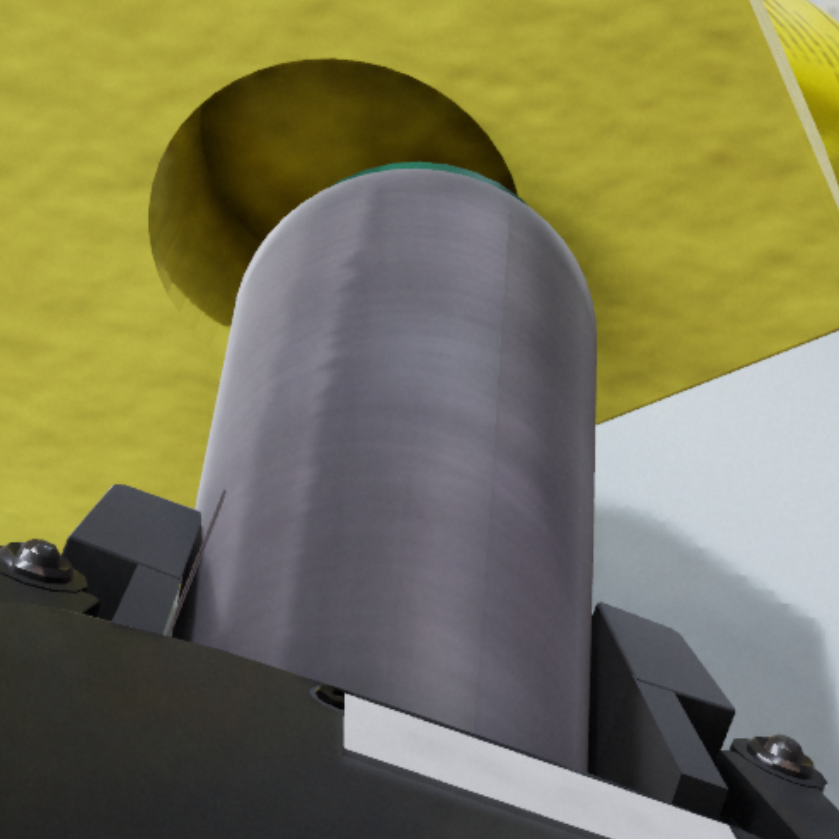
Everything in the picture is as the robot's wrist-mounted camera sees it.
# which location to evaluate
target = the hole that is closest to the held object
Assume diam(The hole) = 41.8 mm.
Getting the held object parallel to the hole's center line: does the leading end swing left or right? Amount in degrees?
1 degree right

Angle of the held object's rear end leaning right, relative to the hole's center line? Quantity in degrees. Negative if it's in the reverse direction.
1

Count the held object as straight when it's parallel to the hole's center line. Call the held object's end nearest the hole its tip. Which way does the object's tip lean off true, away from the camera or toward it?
Away

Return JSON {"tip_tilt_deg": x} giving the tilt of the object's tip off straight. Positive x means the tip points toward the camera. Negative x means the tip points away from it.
{"tip_tilt_deg": -6}

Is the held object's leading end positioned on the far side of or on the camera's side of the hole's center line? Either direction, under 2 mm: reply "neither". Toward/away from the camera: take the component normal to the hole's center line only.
far side

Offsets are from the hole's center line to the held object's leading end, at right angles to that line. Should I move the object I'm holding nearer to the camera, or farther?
I should move it nearer.
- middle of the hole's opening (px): [337, 235]
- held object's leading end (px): [419, 309]
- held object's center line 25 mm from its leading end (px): [409, 406]
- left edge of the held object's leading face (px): [265, 277]
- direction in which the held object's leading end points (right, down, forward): [-0.05, -0.32, 0.94]
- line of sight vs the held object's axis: 22 degrees
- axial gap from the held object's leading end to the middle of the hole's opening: 4 mm
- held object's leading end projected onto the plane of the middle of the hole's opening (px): [421, 294]
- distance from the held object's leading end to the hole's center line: 12 mm
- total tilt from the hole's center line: 6 degrees
